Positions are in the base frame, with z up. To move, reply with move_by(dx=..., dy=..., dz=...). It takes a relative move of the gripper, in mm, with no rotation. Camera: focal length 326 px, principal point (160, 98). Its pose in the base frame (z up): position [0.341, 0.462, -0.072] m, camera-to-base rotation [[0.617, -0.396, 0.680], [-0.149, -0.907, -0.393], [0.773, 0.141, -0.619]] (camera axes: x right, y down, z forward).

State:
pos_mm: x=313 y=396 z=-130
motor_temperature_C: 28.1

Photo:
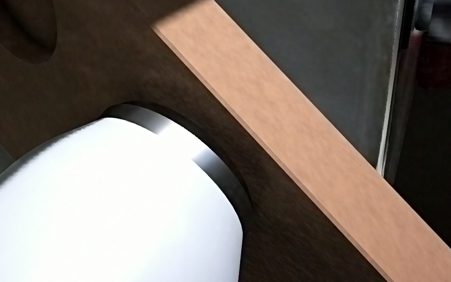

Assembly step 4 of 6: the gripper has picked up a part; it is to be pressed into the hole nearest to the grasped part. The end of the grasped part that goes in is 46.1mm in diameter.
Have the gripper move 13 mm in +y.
move_by(dx=0, dy=13, dz=0)
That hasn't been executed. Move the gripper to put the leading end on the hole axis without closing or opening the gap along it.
move_by(dx=1, dy=-9, dz=-7)
